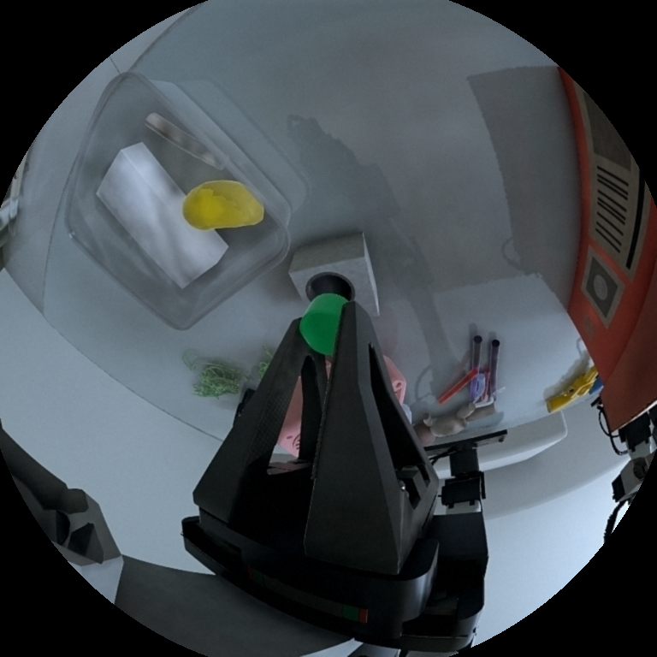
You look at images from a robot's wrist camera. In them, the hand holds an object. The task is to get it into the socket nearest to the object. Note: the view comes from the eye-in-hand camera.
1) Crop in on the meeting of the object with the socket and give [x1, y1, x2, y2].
[240, 210, 390, 360]
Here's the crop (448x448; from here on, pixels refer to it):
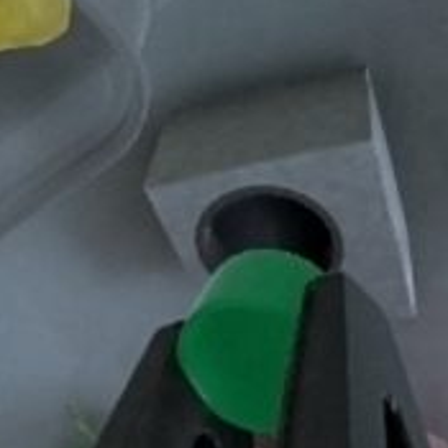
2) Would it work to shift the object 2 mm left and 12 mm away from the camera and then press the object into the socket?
No. Tilt the object's rear end 12° right and 10° away from the camera, pivoting on its leading end. Then make that move, and guide it straight in.
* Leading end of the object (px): (277, 317)
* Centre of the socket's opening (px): (269, 248)
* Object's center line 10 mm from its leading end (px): (258, 361)
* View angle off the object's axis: 38°
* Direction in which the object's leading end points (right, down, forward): [0.26, -0.61, 0.75]
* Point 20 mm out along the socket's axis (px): (260, 331)
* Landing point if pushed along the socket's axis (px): (287, 196)
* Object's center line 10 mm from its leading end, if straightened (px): (273, 373)
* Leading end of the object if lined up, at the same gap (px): (256, 369)
